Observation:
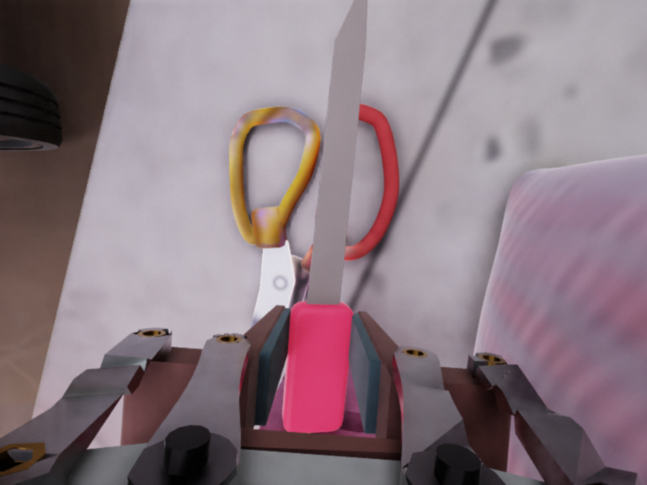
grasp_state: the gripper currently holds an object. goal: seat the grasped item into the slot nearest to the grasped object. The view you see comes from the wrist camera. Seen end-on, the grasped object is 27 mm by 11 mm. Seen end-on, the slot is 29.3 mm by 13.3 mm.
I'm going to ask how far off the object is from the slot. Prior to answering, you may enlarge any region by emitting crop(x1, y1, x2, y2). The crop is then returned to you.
crop(180, 125, 540, 485)
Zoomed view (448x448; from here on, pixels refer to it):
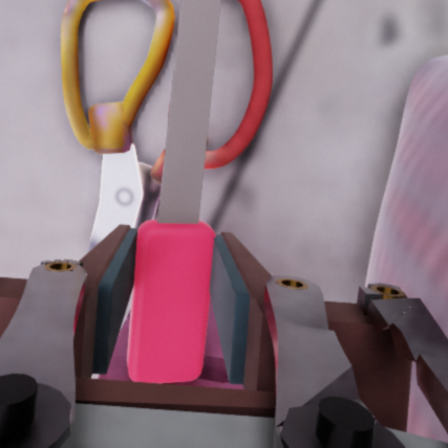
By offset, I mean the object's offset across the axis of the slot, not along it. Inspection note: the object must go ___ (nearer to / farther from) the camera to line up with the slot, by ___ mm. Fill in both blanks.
Farther from, 9 mm
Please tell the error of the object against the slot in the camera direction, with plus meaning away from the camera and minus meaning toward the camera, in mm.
-9 mm
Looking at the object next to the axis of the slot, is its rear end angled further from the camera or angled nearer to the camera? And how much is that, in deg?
2° further
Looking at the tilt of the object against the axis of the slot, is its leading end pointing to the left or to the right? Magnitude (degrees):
1° left
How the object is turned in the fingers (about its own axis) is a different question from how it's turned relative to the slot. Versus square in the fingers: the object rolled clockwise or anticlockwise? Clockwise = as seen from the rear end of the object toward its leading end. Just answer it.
anticlockwise
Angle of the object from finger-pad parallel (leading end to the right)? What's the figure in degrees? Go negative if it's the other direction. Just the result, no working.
-1
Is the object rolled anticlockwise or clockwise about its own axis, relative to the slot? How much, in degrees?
21° anticlockwise
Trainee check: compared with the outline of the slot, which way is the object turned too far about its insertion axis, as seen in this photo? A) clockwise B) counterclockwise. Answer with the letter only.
B
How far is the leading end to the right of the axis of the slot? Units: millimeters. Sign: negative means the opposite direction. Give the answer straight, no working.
-11
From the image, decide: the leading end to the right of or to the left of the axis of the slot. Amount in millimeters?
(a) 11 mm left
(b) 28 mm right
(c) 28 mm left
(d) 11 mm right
a
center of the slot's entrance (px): (193, 365)
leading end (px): (163, 375)
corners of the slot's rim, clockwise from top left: (159, 347), (232, 360), (231, 384), (152, 370)
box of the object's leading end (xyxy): [129, 364, 199, 388]
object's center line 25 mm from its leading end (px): (169, 311)
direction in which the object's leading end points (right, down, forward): [-0.09, 0.99, 0.14]
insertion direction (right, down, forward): [-0.08, 0.98, 0.18]
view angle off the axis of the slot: 52°
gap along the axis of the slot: 1 mm
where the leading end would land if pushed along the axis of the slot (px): (163, 378)
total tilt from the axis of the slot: 3°
